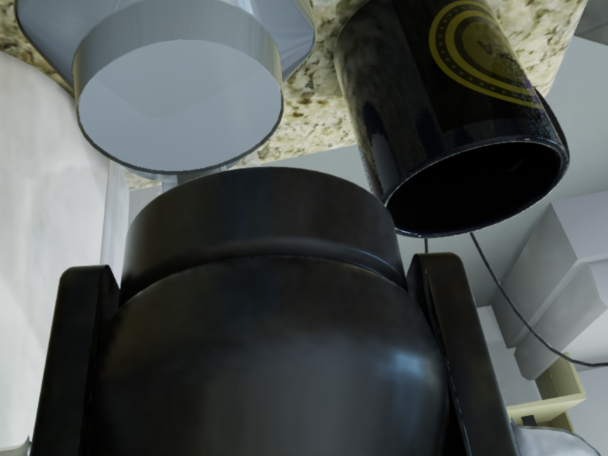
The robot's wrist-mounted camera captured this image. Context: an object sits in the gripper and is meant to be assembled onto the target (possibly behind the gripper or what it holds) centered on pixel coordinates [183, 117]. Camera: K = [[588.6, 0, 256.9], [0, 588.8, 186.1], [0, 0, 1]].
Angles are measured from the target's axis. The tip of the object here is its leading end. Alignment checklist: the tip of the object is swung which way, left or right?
right

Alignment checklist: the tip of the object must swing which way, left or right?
left

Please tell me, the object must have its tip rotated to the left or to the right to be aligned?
To the left.

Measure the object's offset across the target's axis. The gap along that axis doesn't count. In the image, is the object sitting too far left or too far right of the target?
Right

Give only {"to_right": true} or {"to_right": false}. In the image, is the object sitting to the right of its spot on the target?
{"to_right": true}

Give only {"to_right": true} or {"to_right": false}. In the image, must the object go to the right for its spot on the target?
{"to_right": false}

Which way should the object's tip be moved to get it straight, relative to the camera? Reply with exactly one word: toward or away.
toward

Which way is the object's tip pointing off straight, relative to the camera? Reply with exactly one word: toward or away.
away
